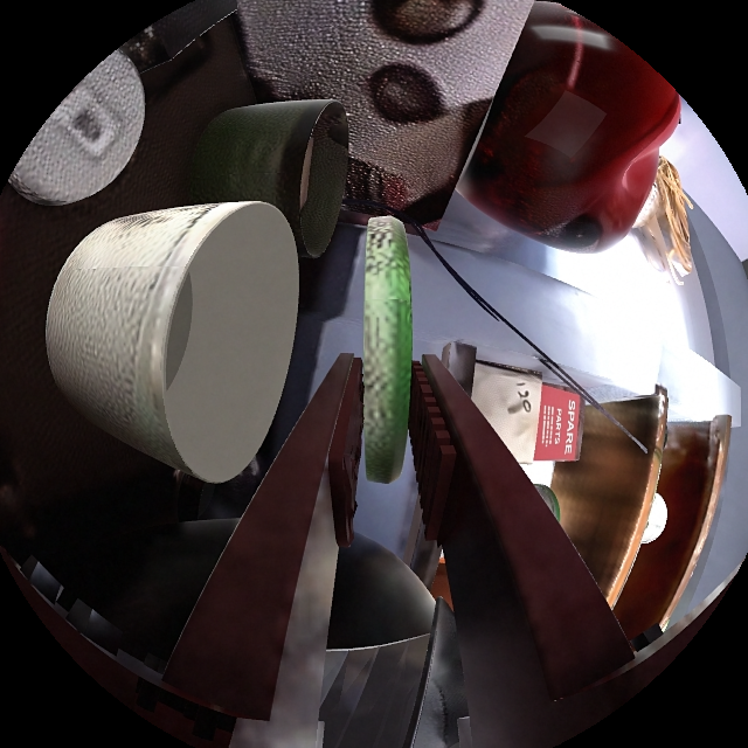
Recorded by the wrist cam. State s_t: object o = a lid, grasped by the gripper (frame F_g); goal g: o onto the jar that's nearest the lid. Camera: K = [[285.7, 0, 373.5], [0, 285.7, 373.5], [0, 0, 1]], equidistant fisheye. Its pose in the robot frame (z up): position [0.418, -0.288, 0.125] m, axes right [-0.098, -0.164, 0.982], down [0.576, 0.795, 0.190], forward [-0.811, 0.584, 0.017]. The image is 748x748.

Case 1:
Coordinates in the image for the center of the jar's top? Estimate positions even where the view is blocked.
(255, 345)
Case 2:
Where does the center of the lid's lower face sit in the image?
(369, 349)
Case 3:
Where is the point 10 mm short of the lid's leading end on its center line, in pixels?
(390, 349)
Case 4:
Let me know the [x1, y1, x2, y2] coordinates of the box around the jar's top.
[161, 201, 299, 483]
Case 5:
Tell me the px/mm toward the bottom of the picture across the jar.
2.5
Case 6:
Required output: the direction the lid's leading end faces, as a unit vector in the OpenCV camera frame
[-1.00, -0.01, 0.01]
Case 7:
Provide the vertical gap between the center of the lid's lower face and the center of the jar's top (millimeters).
45 mm
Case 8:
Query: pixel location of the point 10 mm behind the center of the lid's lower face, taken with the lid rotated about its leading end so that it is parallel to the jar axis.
(390, 353)
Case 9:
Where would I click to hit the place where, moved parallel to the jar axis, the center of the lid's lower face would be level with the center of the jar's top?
(278, 332)
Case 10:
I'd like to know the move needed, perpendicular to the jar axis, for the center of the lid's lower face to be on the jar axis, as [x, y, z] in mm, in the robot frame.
[25.3, -7.5, 0.0]
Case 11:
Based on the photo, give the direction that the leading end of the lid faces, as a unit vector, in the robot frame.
[0.08, 0.16, -0.98]
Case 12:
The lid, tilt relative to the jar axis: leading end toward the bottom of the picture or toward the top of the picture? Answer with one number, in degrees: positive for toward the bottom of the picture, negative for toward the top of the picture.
10.5
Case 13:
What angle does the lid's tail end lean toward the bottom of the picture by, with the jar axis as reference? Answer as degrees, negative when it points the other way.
-10.5
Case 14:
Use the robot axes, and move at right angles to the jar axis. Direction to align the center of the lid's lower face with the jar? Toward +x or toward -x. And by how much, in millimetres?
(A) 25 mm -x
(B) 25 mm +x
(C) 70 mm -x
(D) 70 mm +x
B
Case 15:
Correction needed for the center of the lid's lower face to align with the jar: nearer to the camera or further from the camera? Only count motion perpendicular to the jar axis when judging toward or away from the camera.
Nearer
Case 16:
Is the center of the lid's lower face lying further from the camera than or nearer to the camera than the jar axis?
Further
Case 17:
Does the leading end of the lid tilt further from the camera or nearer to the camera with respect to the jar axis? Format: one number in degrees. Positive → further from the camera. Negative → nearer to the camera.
1.0
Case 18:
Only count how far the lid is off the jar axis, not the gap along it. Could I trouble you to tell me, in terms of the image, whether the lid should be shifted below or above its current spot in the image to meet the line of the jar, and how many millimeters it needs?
Below, 7 mm
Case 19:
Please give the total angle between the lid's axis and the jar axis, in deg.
10.5 deg
